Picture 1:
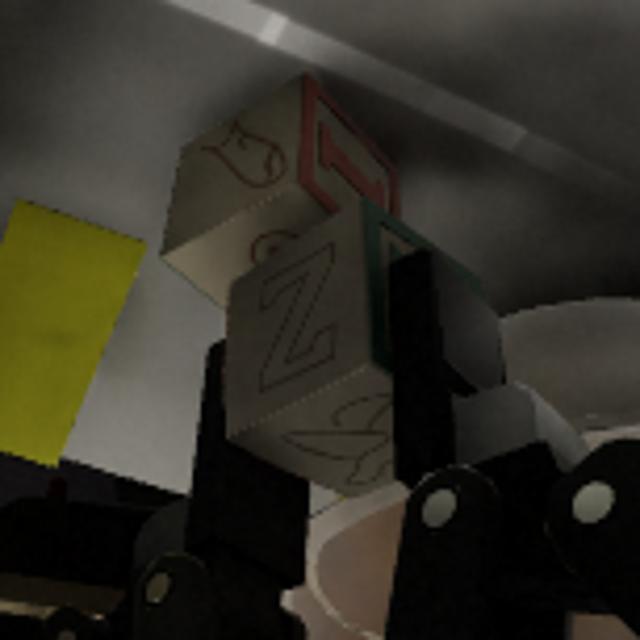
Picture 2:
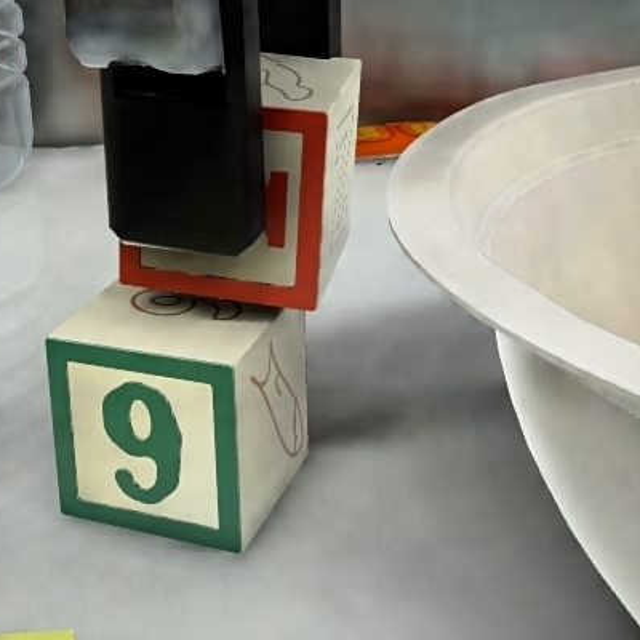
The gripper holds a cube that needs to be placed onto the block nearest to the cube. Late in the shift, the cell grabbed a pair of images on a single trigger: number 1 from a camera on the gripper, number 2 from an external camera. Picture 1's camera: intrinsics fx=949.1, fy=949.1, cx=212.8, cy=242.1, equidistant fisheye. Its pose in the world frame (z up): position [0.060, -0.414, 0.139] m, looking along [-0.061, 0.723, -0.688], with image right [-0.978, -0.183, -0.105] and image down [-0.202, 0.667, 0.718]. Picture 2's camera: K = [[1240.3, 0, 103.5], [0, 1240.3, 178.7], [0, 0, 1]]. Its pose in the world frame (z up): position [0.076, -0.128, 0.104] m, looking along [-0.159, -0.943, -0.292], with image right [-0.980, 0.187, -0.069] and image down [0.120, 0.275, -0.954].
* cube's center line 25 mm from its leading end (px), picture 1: (361, 414)
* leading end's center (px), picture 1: (356, 281)
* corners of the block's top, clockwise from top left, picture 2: (41, 337), (133, 263), (306, 283), (234, 366)
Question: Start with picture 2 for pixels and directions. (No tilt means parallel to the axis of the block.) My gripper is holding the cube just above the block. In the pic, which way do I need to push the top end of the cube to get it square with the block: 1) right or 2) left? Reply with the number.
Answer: 2
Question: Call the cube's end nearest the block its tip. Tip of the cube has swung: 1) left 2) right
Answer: 1
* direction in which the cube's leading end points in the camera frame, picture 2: [0.00, 0.94, 0.34]
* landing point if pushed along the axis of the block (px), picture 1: (356, 262)
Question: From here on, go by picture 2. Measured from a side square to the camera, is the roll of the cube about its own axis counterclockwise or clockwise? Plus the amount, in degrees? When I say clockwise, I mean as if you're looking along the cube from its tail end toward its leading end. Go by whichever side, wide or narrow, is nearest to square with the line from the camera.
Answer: clockwise, 12°
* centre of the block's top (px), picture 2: (178, 309)
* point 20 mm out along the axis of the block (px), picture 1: (274, 366)
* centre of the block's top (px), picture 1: (281, 271)
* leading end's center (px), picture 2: (239, 259)
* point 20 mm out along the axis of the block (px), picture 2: (171, 182)
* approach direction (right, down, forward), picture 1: [0.10, -0.72, 0.69]
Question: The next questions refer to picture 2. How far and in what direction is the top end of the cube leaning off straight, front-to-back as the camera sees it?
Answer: 2° toward the camera
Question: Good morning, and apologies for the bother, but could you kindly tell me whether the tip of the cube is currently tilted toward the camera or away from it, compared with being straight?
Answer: Away
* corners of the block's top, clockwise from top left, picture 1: (157, 258), (299, 179), (405, 285), (267, 347)
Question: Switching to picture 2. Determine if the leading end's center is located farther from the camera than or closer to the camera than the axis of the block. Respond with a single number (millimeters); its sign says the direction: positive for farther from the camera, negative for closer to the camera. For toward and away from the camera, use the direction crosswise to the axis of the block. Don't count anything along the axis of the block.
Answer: 8.7
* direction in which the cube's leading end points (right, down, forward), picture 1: [0.06, -0.77, 0.64]
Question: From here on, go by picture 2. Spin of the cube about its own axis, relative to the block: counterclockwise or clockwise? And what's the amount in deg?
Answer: counterclockwise, 8°
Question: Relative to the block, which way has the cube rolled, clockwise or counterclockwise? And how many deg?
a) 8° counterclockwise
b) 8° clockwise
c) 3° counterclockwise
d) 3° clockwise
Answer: a
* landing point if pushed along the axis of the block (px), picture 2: (240, 285)
